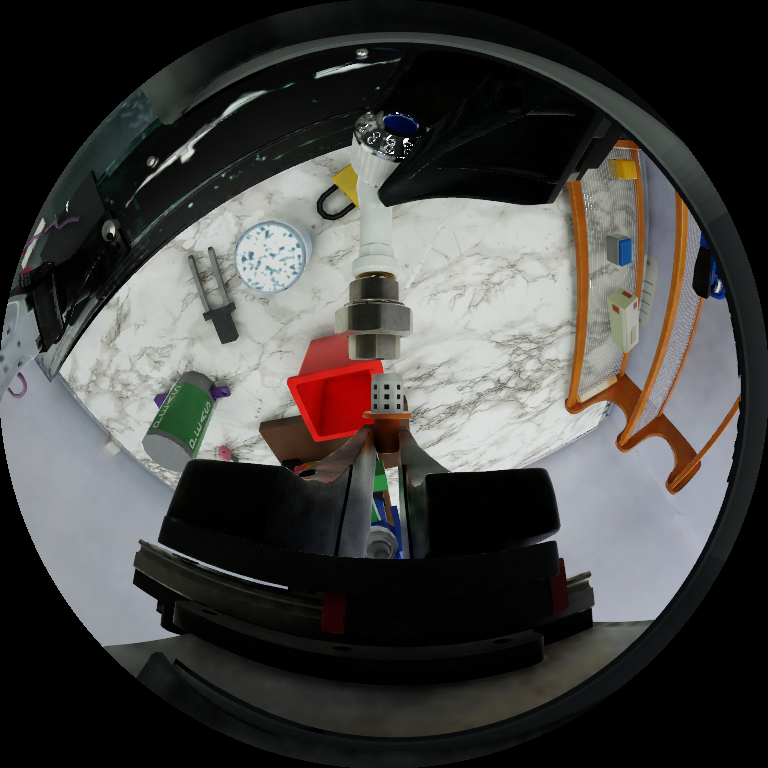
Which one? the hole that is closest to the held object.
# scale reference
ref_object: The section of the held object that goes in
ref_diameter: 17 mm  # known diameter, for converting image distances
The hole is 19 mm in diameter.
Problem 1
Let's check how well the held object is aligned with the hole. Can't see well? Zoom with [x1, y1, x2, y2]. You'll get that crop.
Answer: [300, 350, 450, 500]
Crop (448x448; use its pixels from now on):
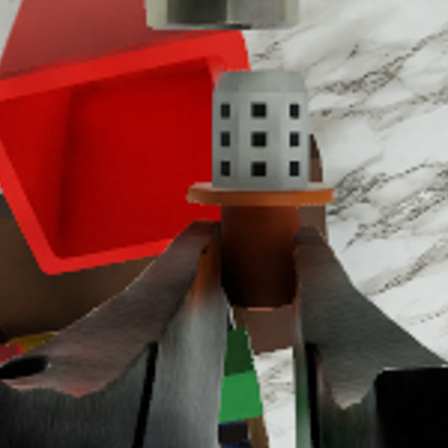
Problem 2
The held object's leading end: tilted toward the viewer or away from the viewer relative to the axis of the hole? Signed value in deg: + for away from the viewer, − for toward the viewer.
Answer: +7
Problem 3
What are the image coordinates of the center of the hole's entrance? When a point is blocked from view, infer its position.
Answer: (223, 29)
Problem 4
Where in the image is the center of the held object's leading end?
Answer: (261, 72)
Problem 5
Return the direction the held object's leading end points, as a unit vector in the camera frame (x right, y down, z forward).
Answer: [0.00, -1.00, 0.03]
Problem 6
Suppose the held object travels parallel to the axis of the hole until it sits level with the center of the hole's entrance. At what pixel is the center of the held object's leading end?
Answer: (261, 28)
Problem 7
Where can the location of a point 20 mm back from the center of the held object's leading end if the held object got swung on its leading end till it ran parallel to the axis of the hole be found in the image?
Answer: (262, 181)
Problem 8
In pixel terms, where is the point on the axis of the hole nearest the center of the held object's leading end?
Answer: (223, 72)
